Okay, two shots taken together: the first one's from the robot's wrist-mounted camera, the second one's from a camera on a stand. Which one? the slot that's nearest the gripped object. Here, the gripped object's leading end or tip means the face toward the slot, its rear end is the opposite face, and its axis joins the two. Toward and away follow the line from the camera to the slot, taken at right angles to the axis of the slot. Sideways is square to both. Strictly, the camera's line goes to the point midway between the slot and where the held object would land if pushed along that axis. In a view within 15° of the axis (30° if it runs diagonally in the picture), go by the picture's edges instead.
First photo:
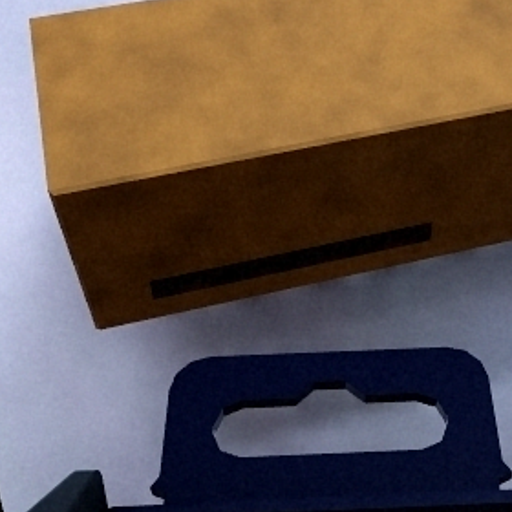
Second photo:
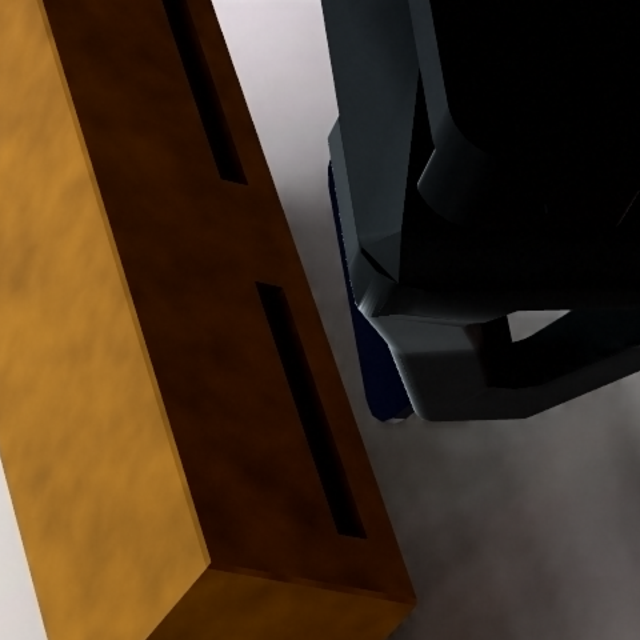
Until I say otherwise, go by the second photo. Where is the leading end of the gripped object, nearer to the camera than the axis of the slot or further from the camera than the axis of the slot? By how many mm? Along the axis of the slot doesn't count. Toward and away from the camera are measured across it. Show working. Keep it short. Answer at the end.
The second photo: leading end at (353,292), slot at (309,406)
The first photo: leading end at (328,355), slot at (295,260)
Let g be the gap along the axis, d the offset away from the second photo's camera, and s the offset to the right in the second photo
s ≈ -5.2 mm
In the second photo it looks 14.7 mm out along the axis: 0.82 g + 0.57 d = 14.7
In the first photo it looks 0.6 mm across the axis (right is positive): 0.63 d - 0.78 s = 0.6
Solving: g = 21.7 mm, d = -5.5 mm
=> Nearer, 5.5 mm
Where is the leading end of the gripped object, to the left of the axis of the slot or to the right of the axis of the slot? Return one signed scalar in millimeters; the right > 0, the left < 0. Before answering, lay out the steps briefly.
Leading end at (353,292), slot at (309,406)
Gap along the axis ≈ 21.8 mm
Pushed straight in, it lands at (263,399)
Its miss has a component of 39.8 px to the left
Scale that way ≈ 7.6 px/mm
Offset = 39.8 / 7.6 = 5.2 mm
=> -5.2
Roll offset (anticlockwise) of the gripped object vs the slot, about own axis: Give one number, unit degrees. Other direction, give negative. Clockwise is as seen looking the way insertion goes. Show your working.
Across its leading end, its midline runs from (330,165) to (376,424)
Matched to the slot, that would run from (333,165) to (373,424)
So it's rolled about 1° anticlockwise
=> 1
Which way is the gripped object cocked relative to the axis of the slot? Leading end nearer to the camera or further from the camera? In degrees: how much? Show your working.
Leading end at (353,292)
10 mm back along its center line: (393,254)
If it were straight, that would be at (395,240)
The difference has a component of 9.9 px nearer to the camera
At about 4.26 px/mm, that's 9.9 / 4.26 = 2.3 mm
Its rear end leans asin(2.3 / 10) = 13° that way, so its leading end points further from the camera
=> Further, 13°
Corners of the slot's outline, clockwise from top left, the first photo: (148,281), (432,222), (430,240), (153,299)
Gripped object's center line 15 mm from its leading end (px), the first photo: (331,457)
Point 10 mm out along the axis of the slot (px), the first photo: (311,313)
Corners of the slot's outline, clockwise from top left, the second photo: (254,281), (282,287), (367,539), (338,533)
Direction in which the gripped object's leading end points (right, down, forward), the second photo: [-0.44, 0.44, 0.78]
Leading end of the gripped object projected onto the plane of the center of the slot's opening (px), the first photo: (290,230)
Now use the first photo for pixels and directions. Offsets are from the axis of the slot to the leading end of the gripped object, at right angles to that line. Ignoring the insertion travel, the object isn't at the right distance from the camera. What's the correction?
Move it farther from the camera.
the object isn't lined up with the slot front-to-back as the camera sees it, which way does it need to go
back, away from the camera
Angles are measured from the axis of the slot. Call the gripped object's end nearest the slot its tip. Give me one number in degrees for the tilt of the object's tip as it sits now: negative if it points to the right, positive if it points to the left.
-13°
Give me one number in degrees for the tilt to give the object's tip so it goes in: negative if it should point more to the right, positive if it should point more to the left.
+13°
